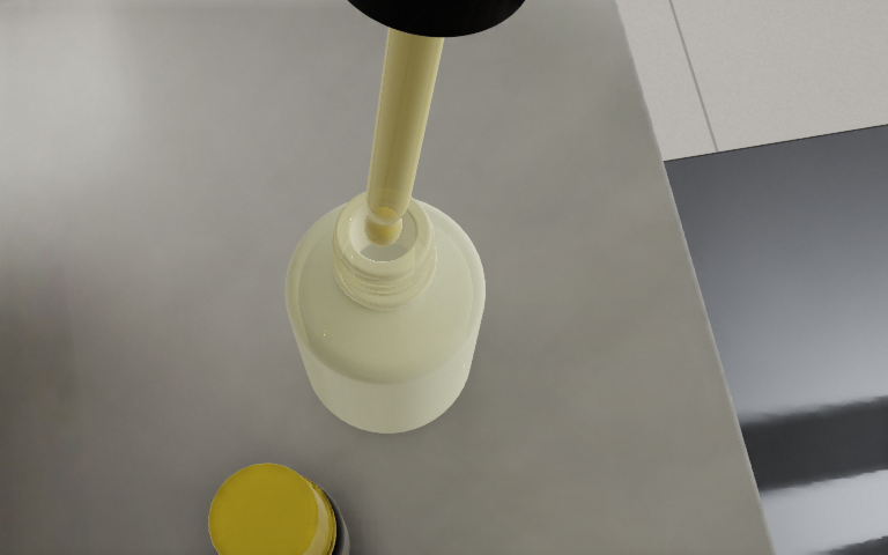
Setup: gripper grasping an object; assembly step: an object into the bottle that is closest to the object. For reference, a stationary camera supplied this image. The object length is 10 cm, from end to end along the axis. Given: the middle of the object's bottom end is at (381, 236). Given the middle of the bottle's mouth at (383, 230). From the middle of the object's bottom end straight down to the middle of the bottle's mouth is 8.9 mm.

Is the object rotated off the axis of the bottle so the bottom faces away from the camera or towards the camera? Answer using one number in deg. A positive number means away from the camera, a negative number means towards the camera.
-6.1
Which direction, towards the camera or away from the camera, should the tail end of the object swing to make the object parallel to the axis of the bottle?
towards
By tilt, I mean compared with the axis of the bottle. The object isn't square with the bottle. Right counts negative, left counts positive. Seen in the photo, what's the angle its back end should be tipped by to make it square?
6.2°
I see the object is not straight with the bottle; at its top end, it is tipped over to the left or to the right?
It is tipped to the right.
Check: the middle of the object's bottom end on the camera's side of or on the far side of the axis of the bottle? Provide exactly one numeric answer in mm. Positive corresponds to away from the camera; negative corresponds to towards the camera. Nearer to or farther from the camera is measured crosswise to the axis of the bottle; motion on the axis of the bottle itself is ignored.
-4.9
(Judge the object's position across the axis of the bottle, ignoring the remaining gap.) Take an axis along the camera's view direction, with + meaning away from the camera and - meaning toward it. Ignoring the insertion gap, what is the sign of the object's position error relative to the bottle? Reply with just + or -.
-
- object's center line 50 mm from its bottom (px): (417, 27)
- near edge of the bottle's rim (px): (384, 260)
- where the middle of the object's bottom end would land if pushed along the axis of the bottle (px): (382, 256)
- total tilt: 8.7°
